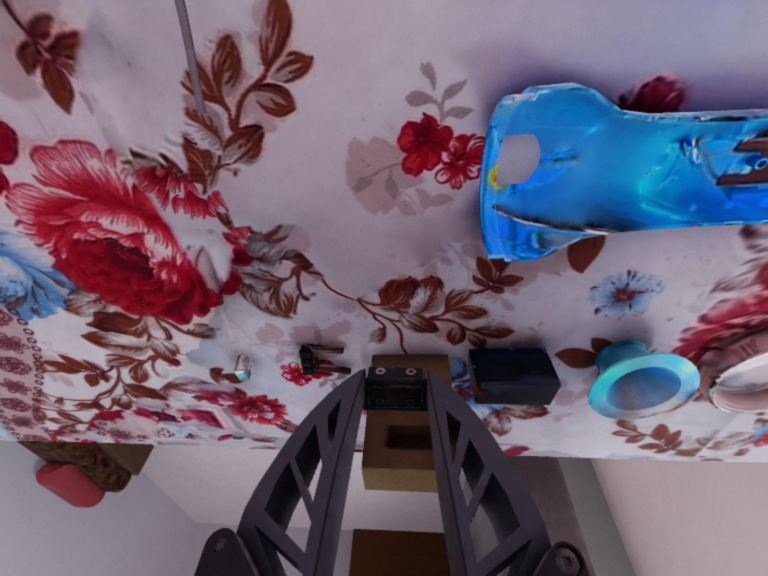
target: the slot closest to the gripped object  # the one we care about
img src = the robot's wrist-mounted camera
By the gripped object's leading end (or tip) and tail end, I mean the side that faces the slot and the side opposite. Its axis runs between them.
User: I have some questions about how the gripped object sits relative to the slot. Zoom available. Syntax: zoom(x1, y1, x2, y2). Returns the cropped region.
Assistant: zoom(310, 370, 450, 510)
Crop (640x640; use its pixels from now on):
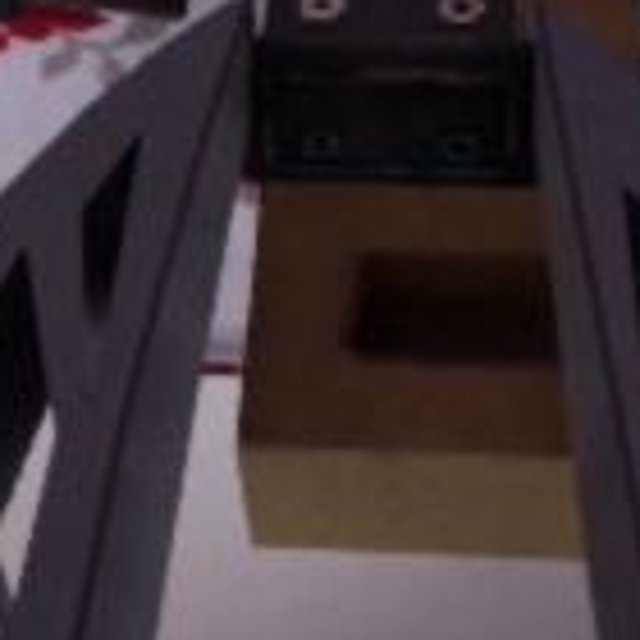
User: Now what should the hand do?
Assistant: Tilt the gripped object's tail end 15° to the near side, pivoting on its leading end. Shift the gripped object 7.2 mm right and 4.5 mm to the far side. Then slide it straight in.
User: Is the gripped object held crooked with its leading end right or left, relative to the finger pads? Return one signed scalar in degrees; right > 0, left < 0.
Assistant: 0
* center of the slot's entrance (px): (465, 306)
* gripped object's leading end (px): (392, 149)
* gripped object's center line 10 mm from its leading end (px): (391, 60)
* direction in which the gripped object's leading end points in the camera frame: [0.02, 0.91, 0.42]
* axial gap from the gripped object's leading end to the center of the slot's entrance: 36.4 mm
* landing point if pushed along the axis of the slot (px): (397, 346)
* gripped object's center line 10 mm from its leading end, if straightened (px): (390, 83)
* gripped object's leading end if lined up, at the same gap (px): (471, 107)
